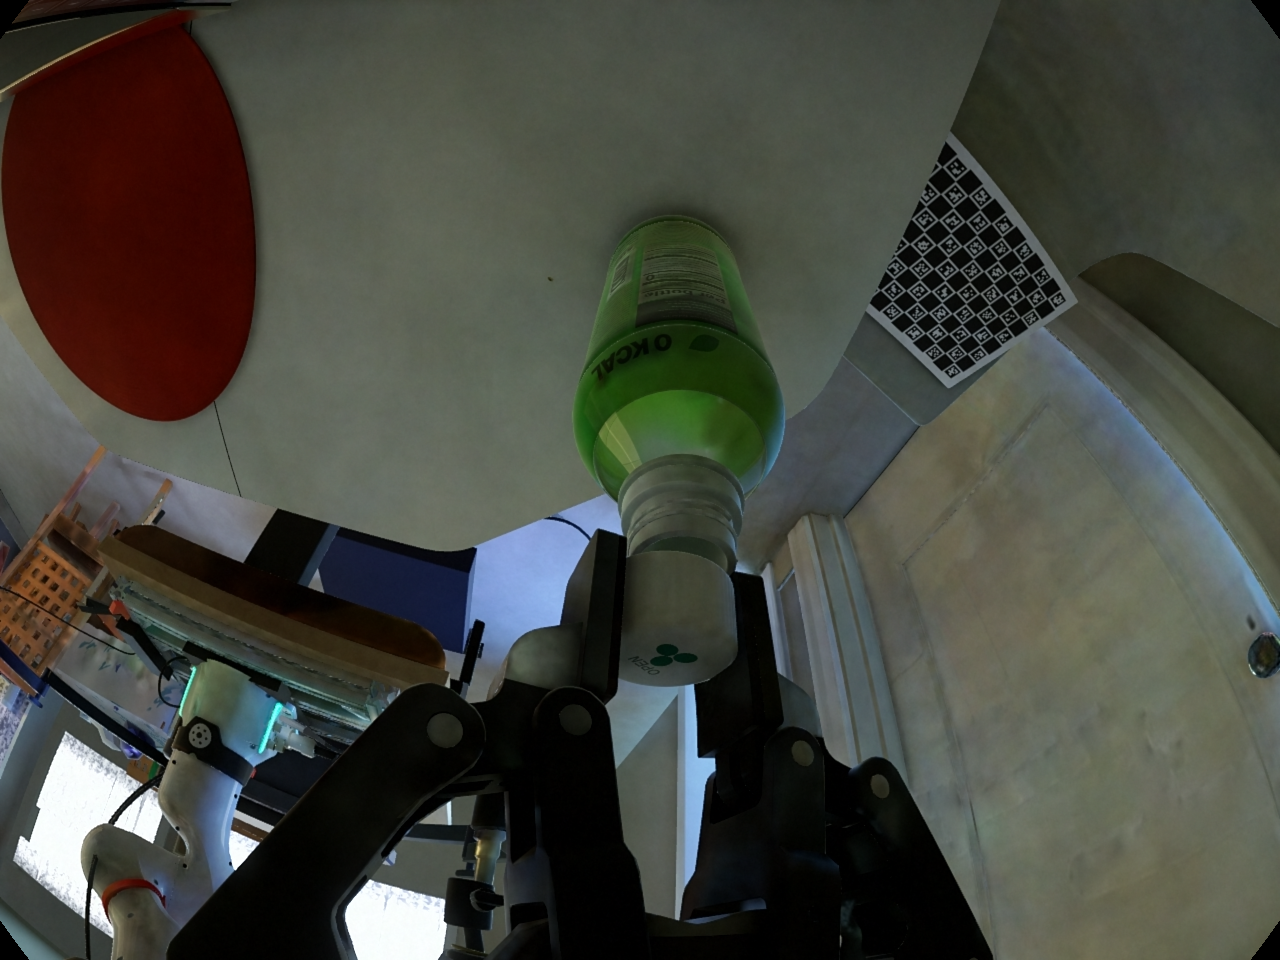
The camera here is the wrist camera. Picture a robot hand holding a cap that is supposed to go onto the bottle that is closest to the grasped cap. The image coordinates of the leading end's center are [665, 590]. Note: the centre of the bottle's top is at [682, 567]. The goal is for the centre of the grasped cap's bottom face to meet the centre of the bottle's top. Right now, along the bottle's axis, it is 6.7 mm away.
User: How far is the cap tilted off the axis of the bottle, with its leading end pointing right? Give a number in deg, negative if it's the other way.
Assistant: 0
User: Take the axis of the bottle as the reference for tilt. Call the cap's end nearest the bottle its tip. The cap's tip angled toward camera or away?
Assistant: toward
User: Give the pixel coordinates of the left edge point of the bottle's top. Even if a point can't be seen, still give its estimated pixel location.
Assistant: [628, 567]
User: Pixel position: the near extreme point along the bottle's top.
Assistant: [683, 529]
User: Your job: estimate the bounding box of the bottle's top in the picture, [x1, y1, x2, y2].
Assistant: [628, 530, 737, 599]
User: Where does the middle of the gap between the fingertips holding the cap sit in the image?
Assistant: [662, 577]
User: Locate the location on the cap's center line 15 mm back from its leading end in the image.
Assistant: [664, 649]
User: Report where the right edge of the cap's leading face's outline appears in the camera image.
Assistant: [733, 589]
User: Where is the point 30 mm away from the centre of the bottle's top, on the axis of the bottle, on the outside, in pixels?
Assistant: [684, 684]
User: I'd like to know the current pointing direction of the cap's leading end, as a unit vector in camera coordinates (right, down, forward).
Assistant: [0.04, -0.69, 0.72]
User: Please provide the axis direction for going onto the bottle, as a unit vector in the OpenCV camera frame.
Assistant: [0.04, -0.66, 0.75]
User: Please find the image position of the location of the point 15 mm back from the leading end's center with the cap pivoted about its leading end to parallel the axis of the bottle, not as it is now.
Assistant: [664, 648]
